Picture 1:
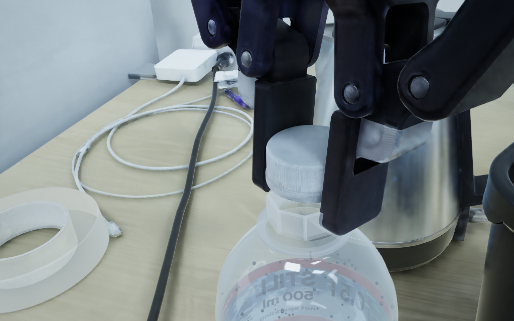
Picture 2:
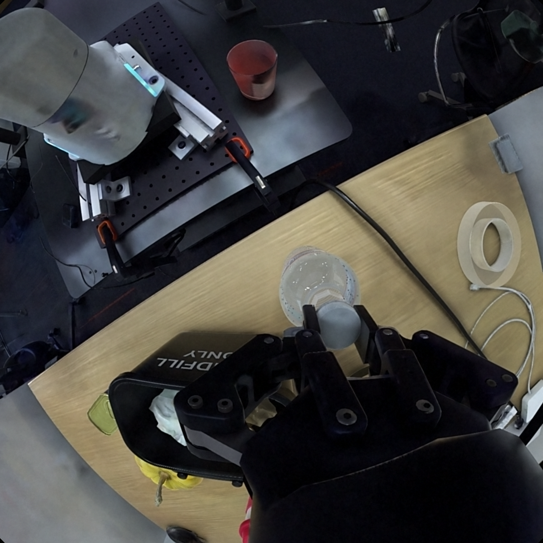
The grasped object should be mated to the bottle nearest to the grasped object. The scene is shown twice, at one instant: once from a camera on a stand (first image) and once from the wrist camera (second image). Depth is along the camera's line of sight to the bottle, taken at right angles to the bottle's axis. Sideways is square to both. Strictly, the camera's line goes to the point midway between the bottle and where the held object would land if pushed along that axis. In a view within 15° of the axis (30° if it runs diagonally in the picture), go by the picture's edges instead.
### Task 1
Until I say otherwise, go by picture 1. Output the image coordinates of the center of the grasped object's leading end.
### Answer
(310, 176)
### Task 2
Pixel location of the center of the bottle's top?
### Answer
(303, 195)
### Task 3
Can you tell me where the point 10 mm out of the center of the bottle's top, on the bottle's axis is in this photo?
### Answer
(303, 167)
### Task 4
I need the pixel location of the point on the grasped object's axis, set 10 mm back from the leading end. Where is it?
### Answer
(310, 149)
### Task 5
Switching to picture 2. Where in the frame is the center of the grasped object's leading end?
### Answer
(335, 322)
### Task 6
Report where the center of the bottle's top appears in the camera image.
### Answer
(329, 310)
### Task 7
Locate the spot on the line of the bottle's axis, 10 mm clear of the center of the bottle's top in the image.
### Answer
(332, 315)
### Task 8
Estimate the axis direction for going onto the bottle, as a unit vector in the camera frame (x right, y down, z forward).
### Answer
[0.06, -0.14, 0.99]
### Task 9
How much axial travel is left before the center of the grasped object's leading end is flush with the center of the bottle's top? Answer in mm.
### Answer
2.0 mm
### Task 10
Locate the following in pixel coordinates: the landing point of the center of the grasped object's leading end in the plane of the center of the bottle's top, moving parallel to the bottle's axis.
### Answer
(334, 321)
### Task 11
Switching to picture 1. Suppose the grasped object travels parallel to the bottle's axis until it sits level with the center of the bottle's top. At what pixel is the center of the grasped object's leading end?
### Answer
(310, 182)
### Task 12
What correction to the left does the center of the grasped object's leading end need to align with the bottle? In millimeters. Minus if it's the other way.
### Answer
2.2
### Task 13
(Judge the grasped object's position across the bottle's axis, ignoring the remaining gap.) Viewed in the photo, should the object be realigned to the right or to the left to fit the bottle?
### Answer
Left
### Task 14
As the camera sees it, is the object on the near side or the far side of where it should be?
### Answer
the far side
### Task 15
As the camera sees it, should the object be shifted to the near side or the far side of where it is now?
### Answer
the near side
